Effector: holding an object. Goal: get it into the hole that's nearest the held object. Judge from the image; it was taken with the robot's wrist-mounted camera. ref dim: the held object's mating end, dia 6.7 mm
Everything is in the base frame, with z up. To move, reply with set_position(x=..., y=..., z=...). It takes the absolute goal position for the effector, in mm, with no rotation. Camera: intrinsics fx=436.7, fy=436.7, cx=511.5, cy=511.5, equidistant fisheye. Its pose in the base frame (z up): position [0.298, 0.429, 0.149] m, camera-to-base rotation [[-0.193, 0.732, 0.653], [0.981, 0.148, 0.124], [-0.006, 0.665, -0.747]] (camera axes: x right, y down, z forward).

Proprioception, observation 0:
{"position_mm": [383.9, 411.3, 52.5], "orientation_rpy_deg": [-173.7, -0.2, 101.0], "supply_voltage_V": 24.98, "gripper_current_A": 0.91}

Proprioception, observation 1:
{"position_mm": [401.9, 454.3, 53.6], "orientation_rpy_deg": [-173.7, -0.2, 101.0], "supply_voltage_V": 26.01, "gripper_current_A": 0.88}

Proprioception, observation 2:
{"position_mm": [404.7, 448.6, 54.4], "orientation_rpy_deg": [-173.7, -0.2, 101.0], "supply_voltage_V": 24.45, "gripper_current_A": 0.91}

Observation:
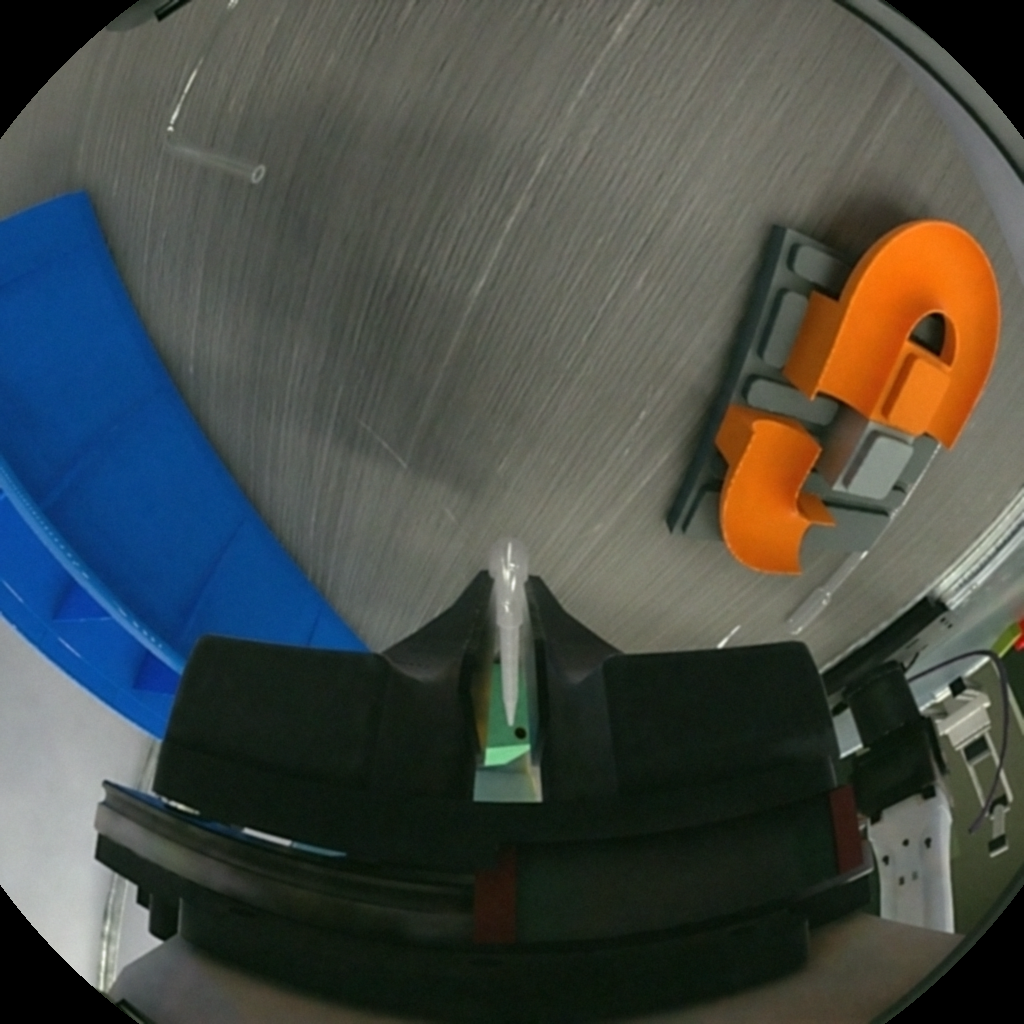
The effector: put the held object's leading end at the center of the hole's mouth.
set_position(x=408.7, y=455.3, z=58.7)
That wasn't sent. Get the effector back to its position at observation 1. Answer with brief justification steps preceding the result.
Now at [404.7, 448.6, 54.4]
Move by [-2.8, 5.7, -0.8]
x: 404.7 - 2.8 = 401.9
y: 448.6 + 5.7 = 454.3
z: 54.4 - 0.8 = 53.6
=> set_position(x=401.9, y=454.3, z=53.6)
